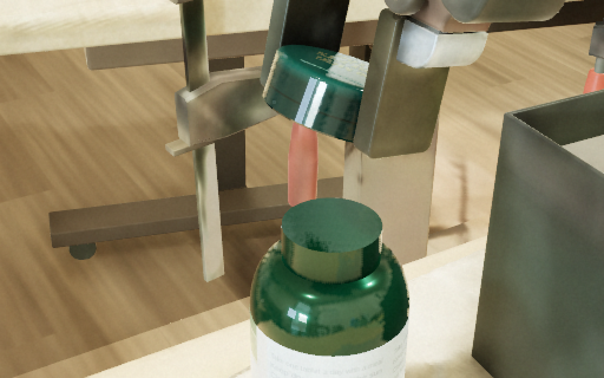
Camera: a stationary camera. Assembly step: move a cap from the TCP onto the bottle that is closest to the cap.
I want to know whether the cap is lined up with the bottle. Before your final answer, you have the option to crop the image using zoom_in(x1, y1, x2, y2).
zoom_in(180, 0, 490, 310)
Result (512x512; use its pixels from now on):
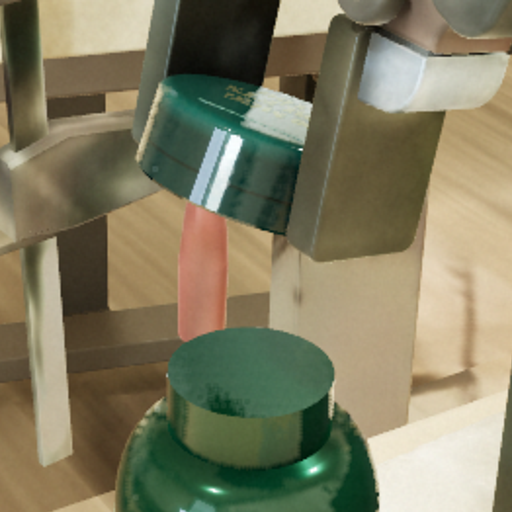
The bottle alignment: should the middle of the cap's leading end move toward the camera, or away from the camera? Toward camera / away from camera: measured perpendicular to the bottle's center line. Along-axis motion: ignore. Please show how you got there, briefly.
Lower end at (250, 194), bottle at (251, 370)
Gap along the axis ≈ 39.6 mm
Pushed straight on, it lands at (244, 394)
Its miss has a component of 24.7 px toward the camera
Scale that way ≈ 3.06 px/mm
Offset = 24.7 / 3.06 = 8.1 mm
So: away
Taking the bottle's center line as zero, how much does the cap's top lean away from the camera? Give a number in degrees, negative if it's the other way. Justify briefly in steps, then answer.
If it were straight, the cap would be seen about 63° from end-on
It's seen about 76° from end-on
Its top leans 76 - 63 = 13° away from the camera, so its lower end points toward the camera
So: 13
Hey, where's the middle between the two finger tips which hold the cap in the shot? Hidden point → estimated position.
(265, 199)
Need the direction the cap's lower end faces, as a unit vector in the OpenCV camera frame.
[-0.30, 0.90, 0.32]
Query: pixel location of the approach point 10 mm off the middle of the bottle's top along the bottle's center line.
(252, 323)
